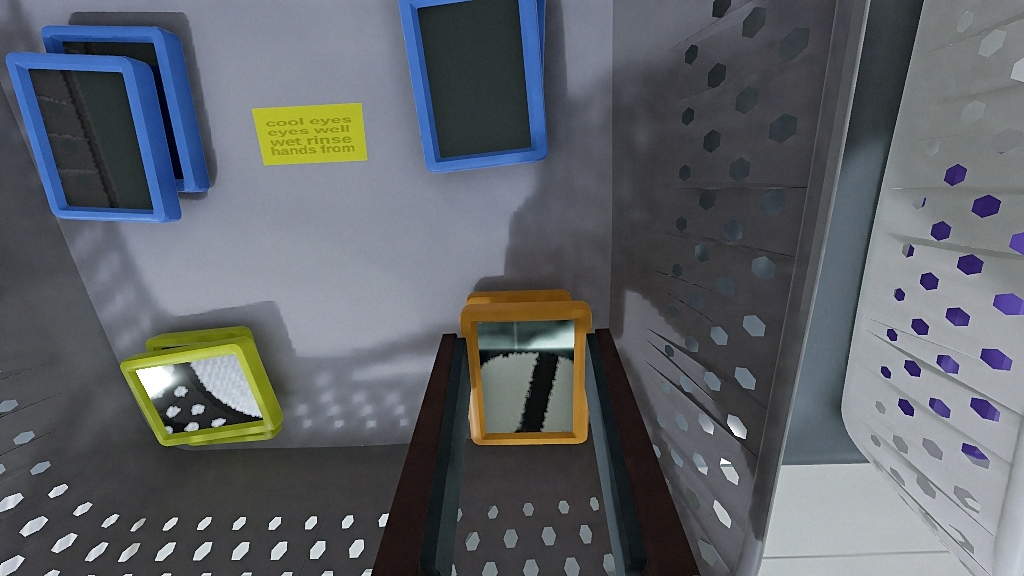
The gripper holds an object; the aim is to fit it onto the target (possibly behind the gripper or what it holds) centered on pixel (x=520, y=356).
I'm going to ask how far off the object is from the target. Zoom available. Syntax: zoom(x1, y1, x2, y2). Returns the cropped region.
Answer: zoom(380, 190, 670, 480)
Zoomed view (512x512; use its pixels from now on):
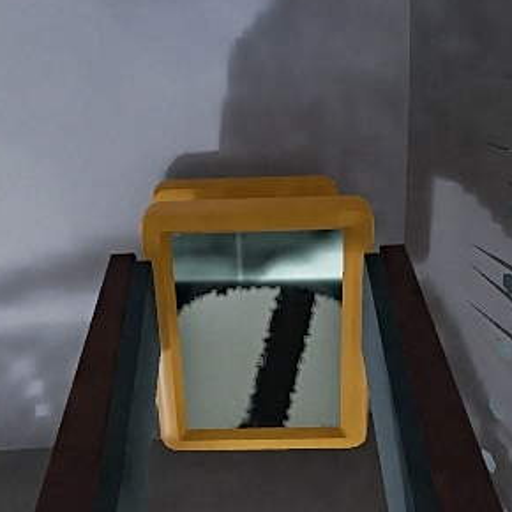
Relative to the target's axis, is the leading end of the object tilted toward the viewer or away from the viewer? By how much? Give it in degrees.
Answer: Toward, 3.6 degrees
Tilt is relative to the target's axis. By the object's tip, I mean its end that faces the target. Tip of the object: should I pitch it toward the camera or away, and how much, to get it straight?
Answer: Away, 3.6°
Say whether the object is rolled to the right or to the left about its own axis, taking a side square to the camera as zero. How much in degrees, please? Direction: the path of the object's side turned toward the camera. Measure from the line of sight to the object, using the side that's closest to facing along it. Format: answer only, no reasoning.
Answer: Left, 0.6 degrees
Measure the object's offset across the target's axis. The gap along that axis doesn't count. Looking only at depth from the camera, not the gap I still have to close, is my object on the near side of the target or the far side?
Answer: It's on the near side.
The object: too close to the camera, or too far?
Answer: Too close
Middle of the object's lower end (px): (259, 319)
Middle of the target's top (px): (248, 294)
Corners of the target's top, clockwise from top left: (150, 188), (339, 182), (337, 391), (165, 395)
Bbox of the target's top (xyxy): [150, 182, 339, 395]
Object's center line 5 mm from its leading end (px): (260, 333)
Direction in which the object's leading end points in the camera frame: [0.03, -0.34, 0.94]
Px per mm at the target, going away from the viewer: 3.9
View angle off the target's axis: 26.9 degrees
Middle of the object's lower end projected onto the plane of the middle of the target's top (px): (257, 274)
